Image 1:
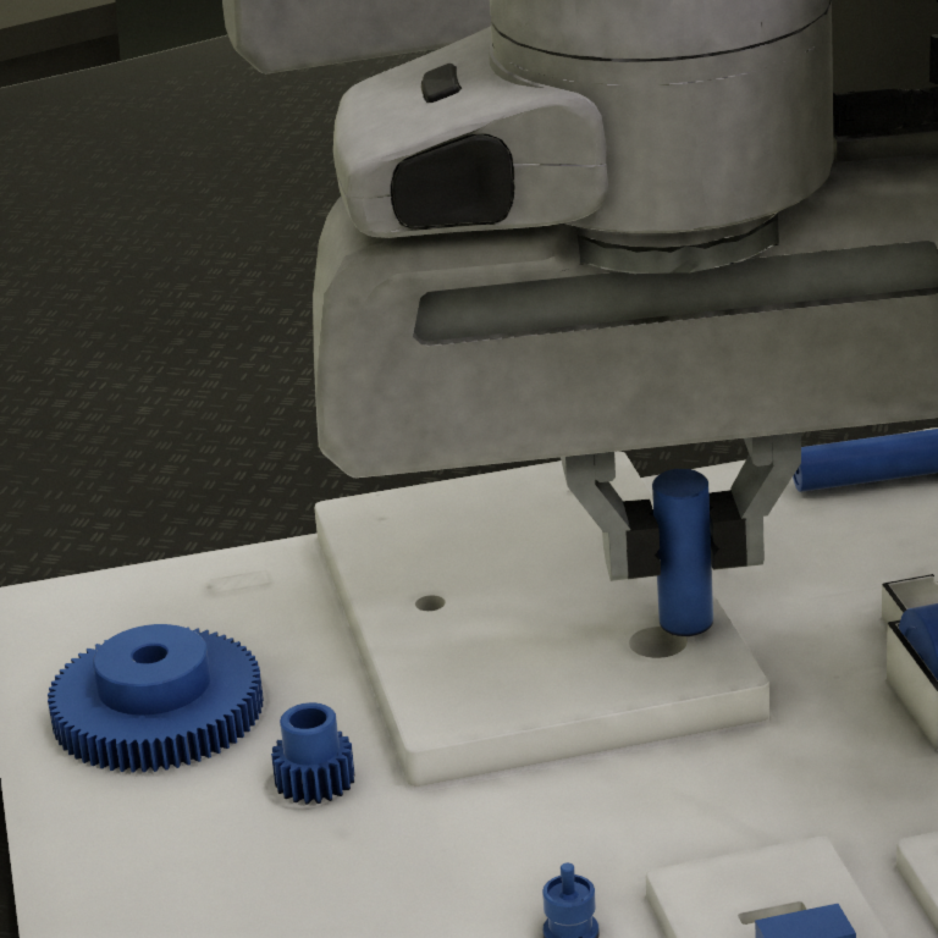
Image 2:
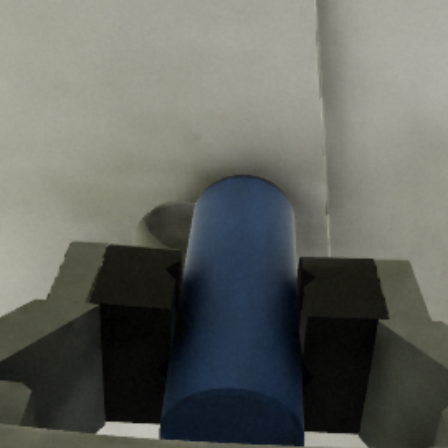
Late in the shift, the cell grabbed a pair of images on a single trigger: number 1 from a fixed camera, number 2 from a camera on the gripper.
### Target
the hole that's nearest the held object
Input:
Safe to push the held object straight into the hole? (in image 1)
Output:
Not yet. Tilt the held object's back end 4° to the far side, pivoting on its leading end. Move the held object 8.5 mm left and 8.2 mm to the near side. Then push it straight in.
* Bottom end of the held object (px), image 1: [686, 621]
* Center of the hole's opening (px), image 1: [657, 641]
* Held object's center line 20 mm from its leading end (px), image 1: [683, 565]
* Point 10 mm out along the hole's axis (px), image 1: [656, 612]
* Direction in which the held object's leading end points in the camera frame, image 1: [0.08, 0.84, 0.53]
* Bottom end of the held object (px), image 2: [243, 217]
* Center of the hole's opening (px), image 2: [183, 247]
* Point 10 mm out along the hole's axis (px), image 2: [179, 279]
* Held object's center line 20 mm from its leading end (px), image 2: [239, 291]
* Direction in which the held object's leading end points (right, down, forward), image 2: [-0.02, -0.43, 0.90]
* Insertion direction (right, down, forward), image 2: [-0.05, -0.37, 0.93]
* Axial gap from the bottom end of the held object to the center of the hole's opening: 1.5 mm
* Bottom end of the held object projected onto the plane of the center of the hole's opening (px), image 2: [243, 213]
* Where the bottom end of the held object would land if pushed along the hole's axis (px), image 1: [686, 626]
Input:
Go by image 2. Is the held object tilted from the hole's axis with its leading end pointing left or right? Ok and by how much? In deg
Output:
1° right
